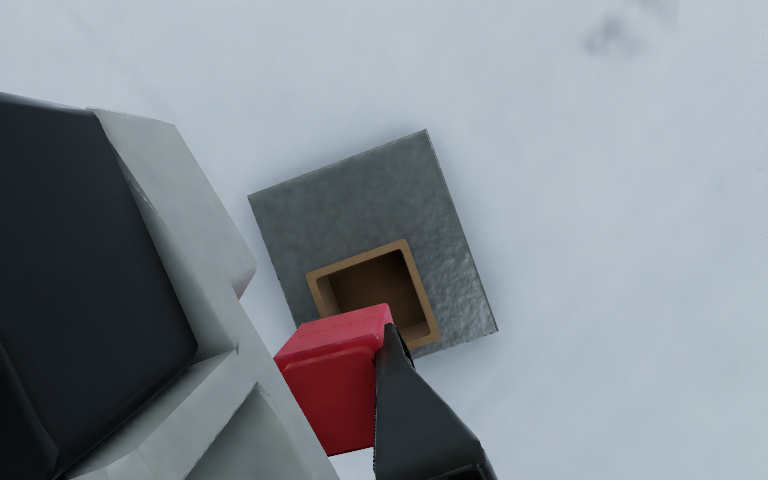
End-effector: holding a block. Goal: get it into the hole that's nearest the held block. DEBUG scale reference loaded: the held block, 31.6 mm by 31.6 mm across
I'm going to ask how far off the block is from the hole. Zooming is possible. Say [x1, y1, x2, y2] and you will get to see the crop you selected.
[280, 180, 570, 470]
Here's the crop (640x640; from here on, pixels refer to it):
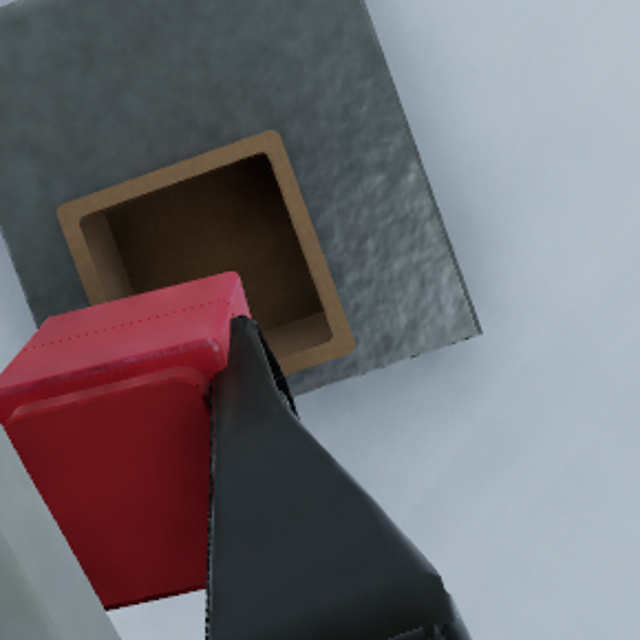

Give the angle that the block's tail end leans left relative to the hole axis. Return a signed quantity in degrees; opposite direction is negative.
1.4

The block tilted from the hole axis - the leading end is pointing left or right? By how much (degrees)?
Right, 1.4°

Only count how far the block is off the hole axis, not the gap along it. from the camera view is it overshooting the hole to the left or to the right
to the left

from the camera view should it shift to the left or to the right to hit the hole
to the right

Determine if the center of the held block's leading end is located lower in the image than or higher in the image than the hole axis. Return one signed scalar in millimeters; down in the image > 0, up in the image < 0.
13

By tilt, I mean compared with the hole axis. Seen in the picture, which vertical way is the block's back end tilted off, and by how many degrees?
Down, 2.2°

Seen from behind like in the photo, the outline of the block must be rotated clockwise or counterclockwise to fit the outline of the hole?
counterclockwise

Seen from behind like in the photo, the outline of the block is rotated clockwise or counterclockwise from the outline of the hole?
clockwise
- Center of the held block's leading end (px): [166, 390]
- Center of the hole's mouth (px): [205, 278]
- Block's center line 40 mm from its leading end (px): [125, 496]
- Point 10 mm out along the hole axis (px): [201, 290]
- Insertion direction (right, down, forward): [0.05, -0.07, 1.00]
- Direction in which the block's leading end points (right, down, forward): [0.08, -0.11, 0.99]
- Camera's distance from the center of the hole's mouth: 21.2 cm

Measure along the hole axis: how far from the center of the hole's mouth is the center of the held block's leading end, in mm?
Hard to tell when looking along the axis: probably 14 to 36 mm. A side view would settle it.
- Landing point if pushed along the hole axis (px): [181, 351]
